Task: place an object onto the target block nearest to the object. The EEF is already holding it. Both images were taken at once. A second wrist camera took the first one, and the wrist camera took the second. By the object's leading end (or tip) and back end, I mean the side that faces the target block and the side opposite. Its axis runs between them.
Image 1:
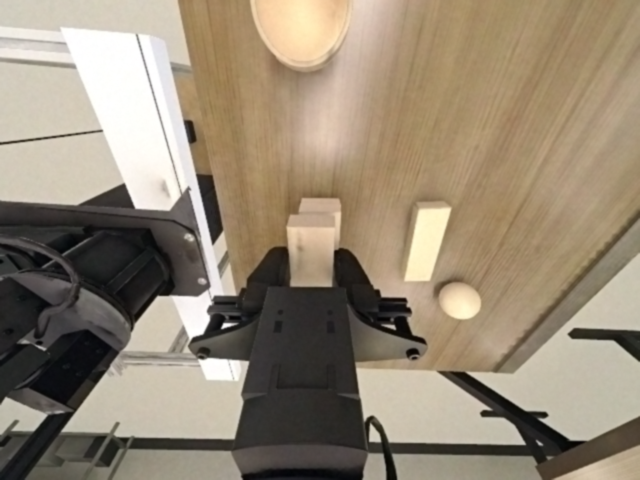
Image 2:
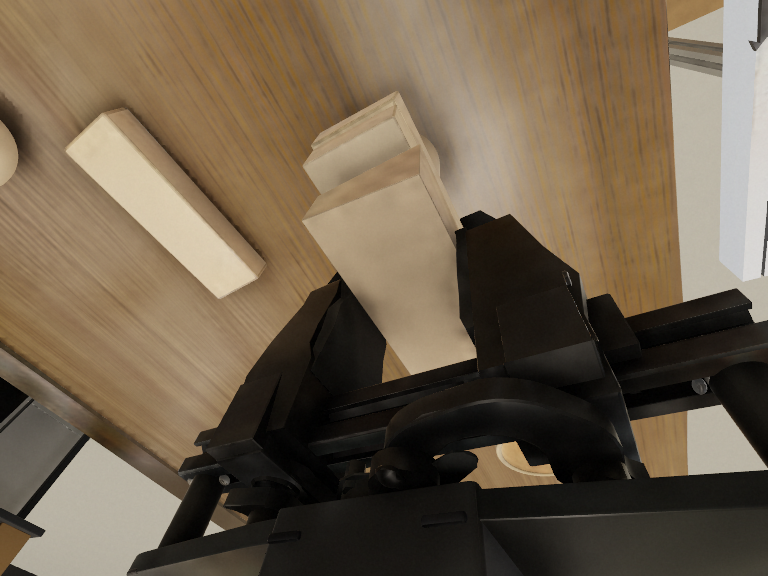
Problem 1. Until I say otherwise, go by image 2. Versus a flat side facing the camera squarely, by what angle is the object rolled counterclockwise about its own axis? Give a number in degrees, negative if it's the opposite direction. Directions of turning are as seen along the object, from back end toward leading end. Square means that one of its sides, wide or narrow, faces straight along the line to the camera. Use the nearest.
28
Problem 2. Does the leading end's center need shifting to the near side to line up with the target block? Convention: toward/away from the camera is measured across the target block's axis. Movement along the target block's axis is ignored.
Yes
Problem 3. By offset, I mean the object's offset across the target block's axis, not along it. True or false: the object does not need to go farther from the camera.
True
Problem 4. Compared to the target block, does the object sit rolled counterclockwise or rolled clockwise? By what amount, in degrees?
Clockwise, 1 degree
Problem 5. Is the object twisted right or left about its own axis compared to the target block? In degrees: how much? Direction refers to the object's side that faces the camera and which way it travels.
Right, 1 degree
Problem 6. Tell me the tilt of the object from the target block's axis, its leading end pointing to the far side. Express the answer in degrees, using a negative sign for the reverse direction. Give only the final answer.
1
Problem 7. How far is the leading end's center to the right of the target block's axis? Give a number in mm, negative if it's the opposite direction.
7.8
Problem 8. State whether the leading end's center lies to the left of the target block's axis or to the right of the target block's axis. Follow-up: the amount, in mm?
Right, 7.8 mm
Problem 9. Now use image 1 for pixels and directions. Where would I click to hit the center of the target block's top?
(319, 247)
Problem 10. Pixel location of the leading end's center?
(312, 253)
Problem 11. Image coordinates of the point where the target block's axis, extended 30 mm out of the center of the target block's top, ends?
(319, 274)
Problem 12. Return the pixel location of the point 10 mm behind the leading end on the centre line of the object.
(311, 262)
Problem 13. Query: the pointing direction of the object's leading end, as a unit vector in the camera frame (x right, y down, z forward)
[0.00, -0.56, 0.83]
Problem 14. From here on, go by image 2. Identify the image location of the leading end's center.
(420, 268)
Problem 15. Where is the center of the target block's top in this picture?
(397, 231)
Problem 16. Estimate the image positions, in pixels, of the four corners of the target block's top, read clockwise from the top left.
(299, 165), (393, 111), (481, 288), (400, 316)
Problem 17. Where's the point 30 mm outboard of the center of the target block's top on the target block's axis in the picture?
(387, 289)
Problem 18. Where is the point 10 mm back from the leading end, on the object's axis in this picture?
(418, 289)
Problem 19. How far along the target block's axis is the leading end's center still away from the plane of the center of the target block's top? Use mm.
15.6 mm
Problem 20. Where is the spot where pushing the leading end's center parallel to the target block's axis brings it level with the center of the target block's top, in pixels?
(421, 240)
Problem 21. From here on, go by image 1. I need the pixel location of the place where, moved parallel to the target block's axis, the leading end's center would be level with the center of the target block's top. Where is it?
(312, 241)
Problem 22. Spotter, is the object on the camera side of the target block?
Yes
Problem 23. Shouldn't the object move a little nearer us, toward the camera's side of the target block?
No
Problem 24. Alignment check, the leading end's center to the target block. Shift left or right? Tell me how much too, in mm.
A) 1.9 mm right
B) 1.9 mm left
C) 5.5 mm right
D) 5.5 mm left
C
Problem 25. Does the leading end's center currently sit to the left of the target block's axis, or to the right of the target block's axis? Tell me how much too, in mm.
Left, 5.5 mm
